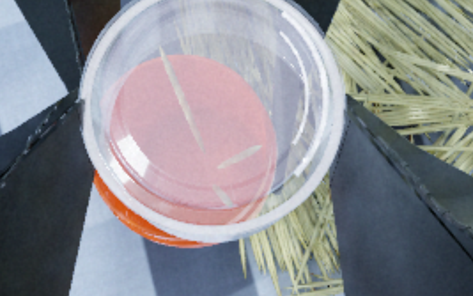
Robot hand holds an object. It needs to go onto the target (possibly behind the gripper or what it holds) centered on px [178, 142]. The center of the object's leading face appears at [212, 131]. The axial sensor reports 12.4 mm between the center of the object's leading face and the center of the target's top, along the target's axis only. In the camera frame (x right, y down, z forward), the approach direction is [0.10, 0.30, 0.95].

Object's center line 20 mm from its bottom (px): [212, 110]
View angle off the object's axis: 12°
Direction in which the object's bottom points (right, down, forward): [0.01, 0.30, 0.95]
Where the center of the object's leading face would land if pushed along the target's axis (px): [217, 141]
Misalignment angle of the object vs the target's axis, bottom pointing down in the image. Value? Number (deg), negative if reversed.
0
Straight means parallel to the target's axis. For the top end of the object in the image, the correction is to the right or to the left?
left
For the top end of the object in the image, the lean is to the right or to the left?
right
